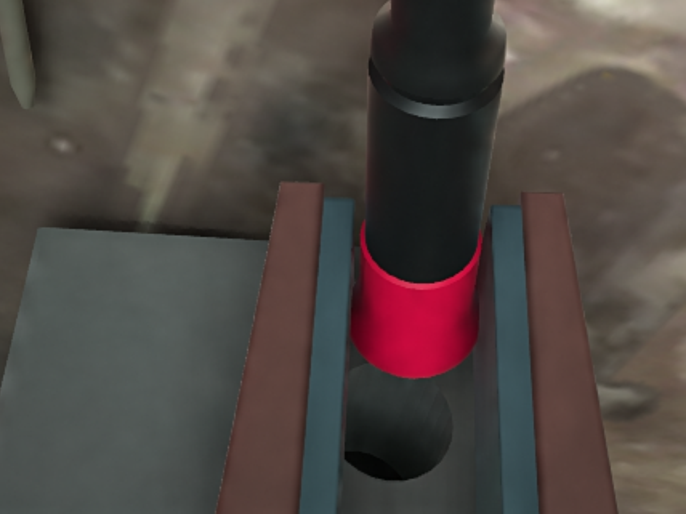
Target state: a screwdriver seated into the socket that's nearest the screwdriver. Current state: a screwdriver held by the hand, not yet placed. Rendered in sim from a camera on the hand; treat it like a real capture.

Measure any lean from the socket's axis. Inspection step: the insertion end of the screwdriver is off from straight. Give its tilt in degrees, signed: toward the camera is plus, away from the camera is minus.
-8°

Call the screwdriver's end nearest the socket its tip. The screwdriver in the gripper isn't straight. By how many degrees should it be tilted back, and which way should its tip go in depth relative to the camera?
8°, tip toward the camera

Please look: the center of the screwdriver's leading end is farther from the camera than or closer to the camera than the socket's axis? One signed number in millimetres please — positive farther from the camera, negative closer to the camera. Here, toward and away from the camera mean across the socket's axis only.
-1

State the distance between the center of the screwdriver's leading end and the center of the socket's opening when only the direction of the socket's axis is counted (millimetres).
20 mm

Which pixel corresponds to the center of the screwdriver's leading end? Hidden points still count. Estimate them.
x=413, y=320

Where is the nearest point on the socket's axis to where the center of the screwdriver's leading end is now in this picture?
x=428, y=322

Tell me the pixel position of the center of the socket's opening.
x=390, y=418

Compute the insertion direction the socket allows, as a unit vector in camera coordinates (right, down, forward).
[-0.24, 0.75, 0.61]

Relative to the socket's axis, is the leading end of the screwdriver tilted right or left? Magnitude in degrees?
right, 8 degrees

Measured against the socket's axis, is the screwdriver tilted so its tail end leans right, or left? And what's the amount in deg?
left, 8 degrees

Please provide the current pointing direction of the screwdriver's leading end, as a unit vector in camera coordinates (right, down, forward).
[-0.06, 0.71, 0.70]

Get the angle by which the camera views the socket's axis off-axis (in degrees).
33 degrees

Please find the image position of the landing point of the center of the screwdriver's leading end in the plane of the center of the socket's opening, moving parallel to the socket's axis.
x=377, y=417
